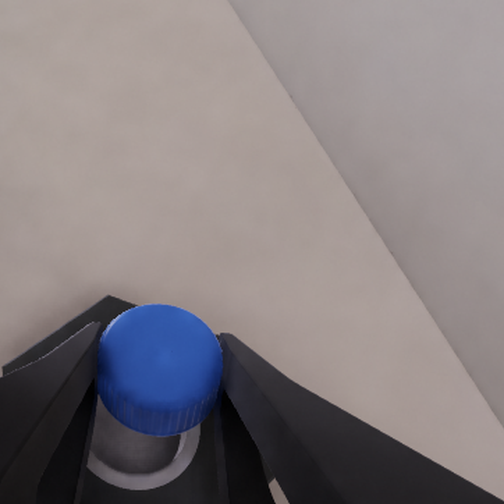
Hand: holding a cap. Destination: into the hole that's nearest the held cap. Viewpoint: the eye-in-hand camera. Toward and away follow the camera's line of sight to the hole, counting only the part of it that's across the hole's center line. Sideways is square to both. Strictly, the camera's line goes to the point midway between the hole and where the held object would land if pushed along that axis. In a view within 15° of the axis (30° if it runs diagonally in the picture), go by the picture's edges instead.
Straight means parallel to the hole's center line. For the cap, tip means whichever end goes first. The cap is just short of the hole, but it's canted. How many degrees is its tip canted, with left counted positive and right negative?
-10°

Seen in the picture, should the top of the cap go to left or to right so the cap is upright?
right

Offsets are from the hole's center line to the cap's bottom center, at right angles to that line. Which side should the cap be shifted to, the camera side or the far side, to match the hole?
The camera side, 4.1 mm.

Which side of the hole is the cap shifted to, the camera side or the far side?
The far side, 4.1 mm.

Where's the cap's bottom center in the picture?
(156,379)

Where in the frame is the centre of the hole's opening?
(134,418)

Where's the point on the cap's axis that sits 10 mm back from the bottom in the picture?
(159,358)

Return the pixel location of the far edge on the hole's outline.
(157,375)

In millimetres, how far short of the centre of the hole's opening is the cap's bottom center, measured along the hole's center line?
22.0 mm

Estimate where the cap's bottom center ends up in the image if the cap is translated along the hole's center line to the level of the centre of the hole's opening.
(141,406)

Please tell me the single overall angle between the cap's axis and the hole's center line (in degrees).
10
